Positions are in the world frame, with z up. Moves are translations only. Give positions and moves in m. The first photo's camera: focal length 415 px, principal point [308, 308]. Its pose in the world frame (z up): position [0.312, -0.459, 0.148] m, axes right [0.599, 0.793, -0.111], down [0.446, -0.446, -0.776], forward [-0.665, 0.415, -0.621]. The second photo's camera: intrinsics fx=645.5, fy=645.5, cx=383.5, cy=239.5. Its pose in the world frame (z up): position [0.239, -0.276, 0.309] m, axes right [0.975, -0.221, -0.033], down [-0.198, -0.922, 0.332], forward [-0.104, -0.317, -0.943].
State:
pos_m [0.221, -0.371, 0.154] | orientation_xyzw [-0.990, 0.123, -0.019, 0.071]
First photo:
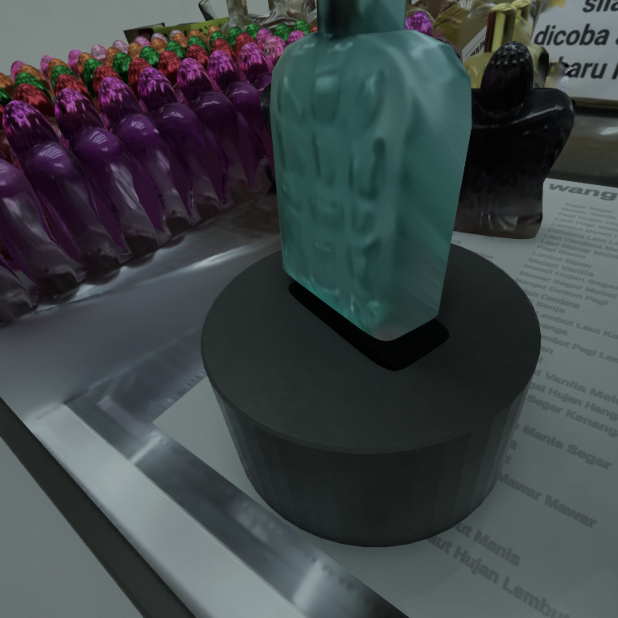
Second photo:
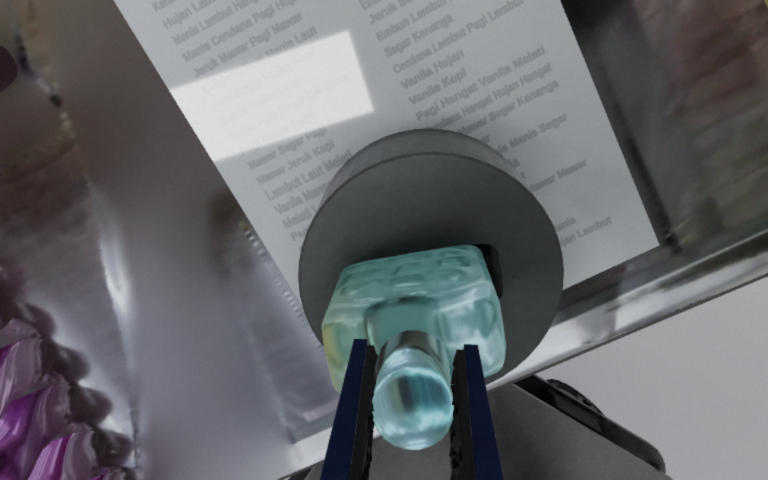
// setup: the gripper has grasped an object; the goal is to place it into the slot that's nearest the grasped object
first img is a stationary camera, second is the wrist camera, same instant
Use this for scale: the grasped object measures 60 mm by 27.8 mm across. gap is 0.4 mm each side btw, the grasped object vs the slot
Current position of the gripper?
[0.221, -0.371, 0.154]
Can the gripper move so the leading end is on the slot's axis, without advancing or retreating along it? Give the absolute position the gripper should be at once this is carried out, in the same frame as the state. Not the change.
[0.227, -0.373, 0.154]
